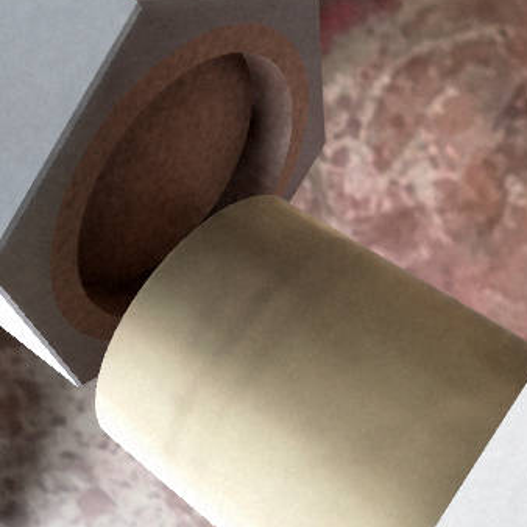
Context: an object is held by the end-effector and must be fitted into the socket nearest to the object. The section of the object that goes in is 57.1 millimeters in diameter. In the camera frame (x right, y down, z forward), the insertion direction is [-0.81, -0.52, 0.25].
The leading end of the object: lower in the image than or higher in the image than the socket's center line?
lower

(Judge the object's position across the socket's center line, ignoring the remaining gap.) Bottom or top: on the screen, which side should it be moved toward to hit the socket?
top

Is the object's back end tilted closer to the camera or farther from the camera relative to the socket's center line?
farther

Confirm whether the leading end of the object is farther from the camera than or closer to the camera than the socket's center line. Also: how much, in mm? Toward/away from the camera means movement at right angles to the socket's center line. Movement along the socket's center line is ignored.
farther, 6.4 mm

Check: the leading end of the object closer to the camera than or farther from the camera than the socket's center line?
farther

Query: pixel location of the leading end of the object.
[203, 316]

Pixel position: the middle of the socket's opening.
[198, 192]

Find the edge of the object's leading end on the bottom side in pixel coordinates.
[117, 436]

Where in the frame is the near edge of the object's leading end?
[139, 285]

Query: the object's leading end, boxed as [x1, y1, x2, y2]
[92, 192, 292, 434]

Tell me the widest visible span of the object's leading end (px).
292 px

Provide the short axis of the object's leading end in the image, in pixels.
117 px

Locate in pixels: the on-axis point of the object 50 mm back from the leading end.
[411, 462]

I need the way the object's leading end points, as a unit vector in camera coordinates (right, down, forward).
[-0.82, -0.53, 0.22]

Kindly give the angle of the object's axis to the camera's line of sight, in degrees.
67 deg

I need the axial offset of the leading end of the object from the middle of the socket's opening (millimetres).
13.5 mm

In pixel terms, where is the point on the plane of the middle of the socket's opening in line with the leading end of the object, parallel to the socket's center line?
[153, 280]

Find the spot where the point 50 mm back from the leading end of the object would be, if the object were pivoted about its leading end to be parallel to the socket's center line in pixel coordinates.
[409, 464]
